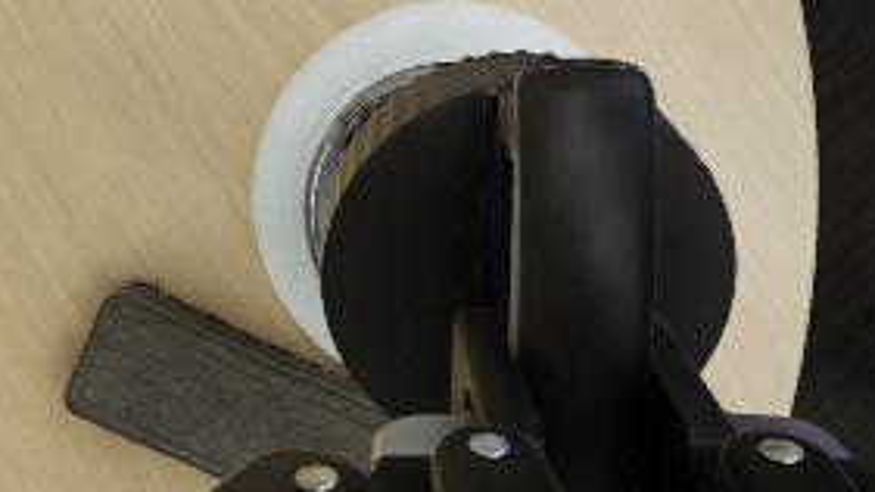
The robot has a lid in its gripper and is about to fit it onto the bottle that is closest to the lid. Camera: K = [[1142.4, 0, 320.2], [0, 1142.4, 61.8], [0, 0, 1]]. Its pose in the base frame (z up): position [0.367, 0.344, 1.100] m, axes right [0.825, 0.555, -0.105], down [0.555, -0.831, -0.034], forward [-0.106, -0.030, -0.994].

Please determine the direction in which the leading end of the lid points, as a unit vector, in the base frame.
[-0.24, 0.21, -0.95]
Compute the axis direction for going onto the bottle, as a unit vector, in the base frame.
[0.00, 0.00, -1.00]
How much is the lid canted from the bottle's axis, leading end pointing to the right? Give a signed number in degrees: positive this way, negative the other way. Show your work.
Leading end at (510, 229)
50 mm back along its center line: (559, 377)
If it were straight, that would be at (532, 269)
The difference has a component of 28.8 px to the right
At about 7.31 px/mm, that's 28.8 / 7.31 = 3.9 mm
Its back end leans asin(3.9 / 50) = 4° that way, so its leading end points to the left
So: -4
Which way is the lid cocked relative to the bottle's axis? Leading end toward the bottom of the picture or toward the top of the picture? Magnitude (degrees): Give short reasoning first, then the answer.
Leading end at (510, 229)
50 mm back along its center line: (559, 377)
If it were straight, that would be at (532, 269)
The difference has a component of 111.0 px toward the bottom of the picture
At about 7.26 px/mm, that's 111.0 / 7.26 = 15.3 mm
Its back end leans asin(15.3 / 50) = 18° that way, so its leading end points toward the top of the picture
So: up, 18°
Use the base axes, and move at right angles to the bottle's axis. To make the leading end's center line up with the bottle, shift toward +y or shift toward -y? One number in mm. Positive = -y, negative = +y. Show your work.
Move to the right ≈ -10.6 mm, along [0.83, 0.56, 0.00]
Move toward the bottom of the picture ≈ -1.1 mm, along [0.56, -0.83, 0.00]
y: -10.6 × 0.56 + -1.1 × -0.83 = -5.0 mm
So: 5.0
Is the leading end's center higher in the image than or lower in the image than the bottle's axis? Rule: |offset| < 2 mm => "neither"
neither
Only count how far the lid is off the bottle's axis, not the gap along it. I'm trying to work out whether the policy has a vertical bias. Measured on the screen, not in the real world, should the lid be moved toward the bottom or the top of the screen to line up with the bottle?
Top
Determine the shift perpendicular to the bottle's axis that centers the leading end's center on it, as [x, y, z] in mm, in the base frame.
[-9.5, -5.0, 0.0]
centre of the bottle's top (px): (450, 213)
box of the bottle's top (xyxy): [305, 69, 598, 358]
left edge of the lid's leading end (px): (322, 233)
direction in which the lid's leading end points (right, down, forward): [0.02, -0.27, 0.96]
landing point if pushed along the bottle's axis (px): (505, 220)
